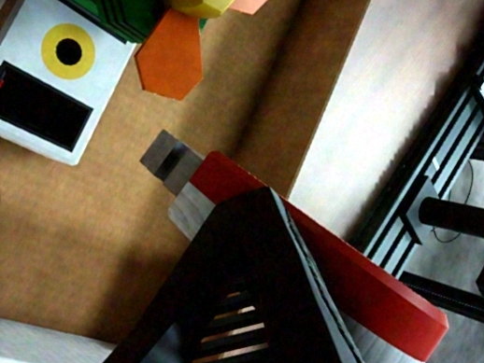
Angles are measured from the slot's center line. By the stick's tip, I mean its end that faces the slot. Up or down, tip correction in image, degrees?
Down 13.5°
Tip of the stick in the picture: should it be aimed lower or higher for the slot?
lower
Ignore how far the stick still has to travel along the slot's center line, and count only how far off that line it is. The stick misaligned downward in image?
Yes
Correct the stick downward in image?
No
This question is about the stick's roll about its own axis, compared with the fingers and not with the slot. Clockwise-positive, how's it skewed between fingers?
-11.9°
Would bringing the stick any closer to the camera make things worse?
No
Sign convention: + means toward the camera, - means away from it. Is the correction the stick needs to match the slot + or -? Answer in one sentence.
The correction is +.
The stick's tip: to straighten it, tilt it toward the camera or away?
Toward, by 6.3°.
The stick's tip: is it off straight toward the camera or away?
Away, by 6.3°.
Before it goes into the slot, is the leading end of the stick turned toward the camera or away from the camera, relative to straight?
away
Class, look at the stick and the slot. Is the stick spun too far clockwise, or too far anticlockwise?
clockwise
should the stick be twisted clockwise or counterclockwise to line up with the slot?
counterclockwise
